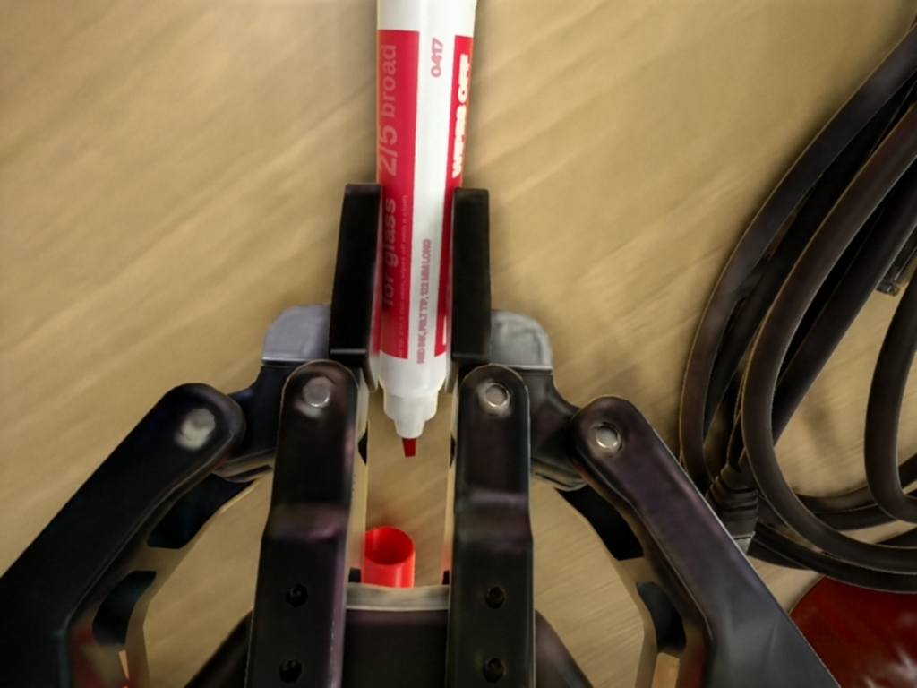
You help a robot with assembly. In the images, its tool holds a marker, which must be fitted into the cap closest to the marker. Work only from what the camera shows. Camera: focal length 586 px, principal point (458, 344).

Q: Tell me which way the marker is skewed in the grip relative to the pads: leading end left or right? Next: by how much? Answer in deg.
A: Left, 1°
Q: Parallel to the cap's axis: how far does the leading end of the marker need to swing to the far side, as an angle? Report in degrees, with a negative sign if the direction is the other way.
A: -1
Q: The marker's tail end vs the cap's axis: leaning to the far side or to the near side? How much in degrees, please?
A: Near side, 1°
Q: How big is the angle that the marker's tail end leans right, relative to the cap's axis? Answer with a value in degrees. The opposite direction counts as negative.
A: -4
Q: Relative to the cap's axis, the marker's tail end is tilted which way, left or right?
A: Left
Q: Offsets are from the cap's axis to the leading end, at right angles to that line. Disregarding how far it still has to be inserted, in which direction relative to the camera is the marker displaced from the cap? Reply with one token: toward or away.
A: away
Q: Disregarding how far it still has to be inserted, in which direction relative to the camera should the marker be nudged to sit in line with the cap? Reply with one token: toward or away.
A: toward
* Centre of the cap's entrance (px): (386, 546)
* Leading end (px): (409, 453)
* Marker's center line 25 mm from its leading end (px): (412, 367)
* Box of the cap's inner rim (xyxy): [361, 528, 411, 565]
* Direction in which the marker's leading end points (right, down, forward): [-0.07, 0.90, 0.43]
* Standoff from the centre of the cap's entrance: 3.03 cm
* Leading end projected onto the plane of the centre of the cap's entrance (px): (398, 544)
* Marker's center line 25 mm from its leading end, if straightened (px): (419, 367)
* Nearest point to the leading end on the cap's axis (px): (396, 455)
